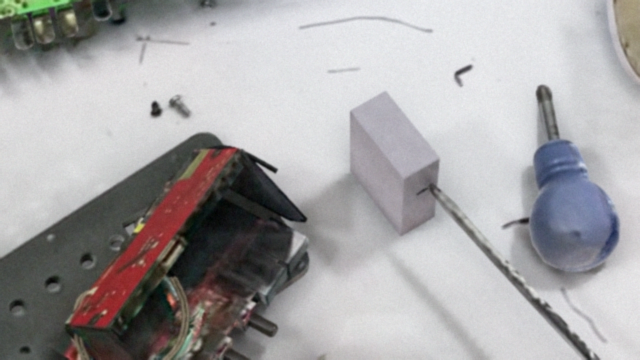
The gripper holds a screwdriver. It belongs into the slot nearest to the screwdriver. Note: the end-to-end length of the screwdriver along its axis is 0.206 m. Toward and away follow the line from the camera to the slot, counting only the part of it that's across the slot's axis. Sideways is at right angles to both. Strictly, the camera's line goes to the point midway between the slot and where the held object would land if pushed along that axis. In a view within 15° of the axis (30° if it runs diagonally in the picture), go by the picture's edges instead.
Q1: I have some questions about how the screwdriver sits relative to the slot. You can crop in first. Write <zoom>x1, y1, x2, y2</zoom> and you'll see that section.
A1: <zoom>380, 130, 480, 230</zoom>
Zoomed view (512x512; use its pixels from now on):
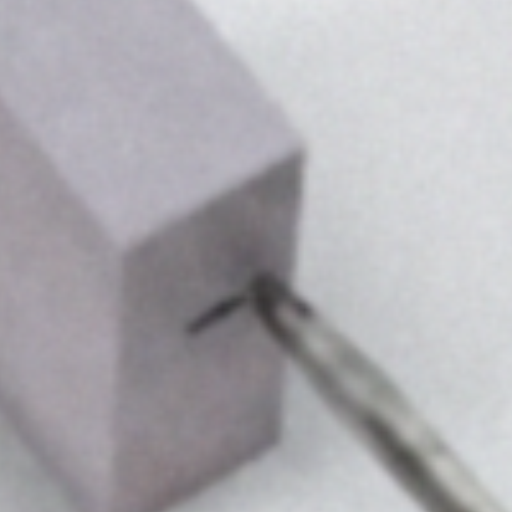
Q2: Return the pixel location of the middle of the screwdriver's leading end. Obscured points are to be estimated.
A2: x=255, y=281
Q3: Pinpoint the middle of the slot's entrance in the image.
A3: x=218, y=312
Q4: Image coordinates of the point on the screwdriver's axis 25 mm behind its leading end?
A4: x=452, y=495
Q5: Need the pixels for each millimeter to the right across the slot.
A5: 12.3
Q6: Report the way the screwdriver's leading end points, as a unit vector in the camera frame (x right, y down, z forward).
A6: [-0.60, -0.68, 0.41]
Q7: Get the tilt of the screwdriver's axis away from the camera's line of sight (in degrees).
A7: 68°
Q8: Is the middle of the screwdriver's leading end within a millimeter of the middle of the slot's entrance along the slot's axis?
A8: yes
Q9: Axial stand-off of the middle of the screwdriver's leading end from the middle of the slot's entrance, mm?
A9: 0.4 mm
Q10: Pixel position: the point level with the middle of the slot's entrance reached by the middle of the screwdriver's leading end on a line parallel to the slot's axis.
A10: x=251, y=277
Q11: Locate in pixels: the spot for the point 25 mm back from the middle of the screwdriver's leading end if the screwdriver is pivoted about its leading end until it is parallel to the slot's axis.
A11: x=434, y=507
